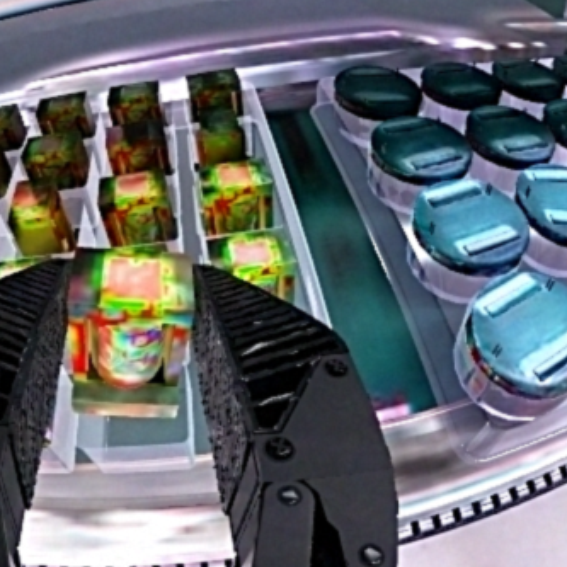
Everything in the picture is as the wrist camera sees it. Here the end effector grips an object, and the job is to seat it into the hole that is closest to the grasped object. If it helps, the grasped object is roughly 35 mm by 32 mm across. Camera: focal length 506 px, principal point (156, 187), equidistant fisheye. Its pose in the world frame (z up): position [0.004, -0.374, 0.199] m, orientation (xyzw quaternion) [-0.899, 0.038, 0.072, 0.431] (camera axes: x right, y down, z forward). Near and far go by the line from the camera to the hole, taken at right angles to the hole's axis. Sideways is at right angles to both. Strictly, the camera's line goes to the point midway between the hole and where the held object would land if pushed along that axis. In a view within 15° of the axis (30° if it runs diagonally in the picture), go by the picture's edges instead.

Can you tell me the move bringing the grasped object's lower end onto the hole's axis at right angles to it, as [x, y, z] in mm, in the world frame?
[-0.5, -0.6, 0.0]
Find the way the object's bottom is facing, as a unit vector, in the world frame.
[-0.24, 0.00, -0.97]
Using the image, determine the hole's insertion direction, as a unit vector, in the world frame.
[0.00, 0.00, -1.00]
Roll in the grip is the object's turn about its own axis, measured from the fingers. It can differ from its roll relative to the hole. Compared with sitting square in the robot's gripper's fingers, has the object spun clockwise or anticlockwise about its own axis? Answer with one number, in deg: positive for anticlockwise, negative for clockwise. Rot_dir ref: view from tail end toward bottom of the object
-0.5
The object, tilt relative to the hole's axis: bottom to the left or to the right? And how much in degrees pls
left, 13.0°
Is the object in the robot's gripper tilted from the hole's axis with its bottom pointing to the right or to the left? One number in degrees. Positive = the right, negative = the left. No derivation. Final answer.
-13.0
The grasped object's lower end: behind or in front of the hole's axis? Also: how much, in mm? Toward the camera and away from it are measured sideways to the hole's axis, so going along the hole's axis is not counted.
behind, 0.3 mm
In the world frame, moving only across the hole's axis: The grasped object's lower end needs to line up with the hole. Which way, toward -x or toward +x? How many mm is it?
-x, 0.5 mm
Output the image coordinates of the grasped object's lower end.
(125, 376)
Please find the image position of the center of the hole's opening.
(131, 395)
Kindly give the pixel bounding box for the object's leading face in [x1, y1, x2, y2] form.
[83, 336, 163, 418]
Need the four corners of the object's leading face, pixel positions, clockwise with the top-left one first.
(90, 336), (162, 340), (163, 418), (83, 414)
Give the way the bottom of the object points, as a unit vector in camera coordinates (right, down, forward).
[-0.08, 0.78, 0.62]
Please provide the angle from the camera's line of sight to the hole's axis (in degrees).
30.0°
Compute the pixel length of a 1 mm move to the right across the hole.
2.8
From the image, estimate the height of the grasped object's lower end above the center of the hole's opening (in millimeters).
13.3 mm
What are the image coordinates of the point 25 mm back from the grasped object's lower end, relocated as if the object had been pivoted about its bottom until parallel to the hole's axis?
(107, 335)
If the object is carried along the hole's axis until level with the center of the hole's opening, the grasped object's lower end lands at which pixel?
(133, 394)
